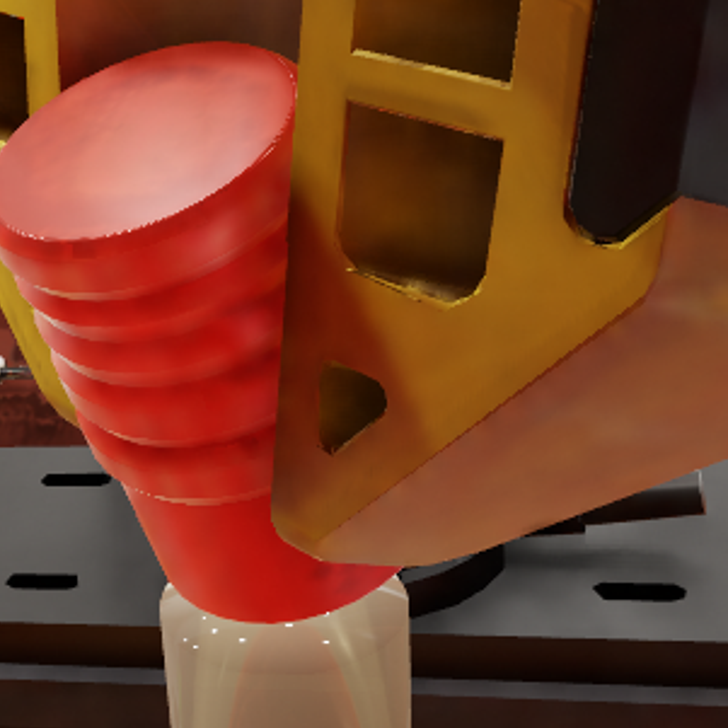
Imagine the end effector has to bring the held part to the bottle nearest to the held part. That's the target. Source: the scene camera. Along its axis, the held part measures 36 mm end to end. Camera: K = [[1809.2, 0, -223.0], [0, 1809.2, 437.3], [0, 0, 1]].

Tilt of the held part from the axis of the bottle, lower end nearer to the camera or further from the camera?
further
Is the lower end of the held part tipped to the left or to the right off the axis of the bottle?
right
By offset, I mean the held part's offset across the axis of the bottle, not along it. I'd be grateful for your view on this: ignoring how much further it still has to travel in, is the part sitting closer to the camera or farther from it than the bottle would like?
farther
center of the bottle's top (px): (281, 603)
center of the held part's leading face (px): (295, 523)
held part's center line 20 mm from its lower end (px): (214, 327)
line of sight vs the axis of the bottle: 55 degrees
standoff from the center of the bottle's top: 6 mm
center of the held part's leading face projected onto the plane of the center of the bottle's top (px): (299, 592)
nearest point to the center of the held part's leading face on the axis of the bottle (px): (277, 534)
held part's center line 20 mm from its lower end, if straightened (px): (281, 283)
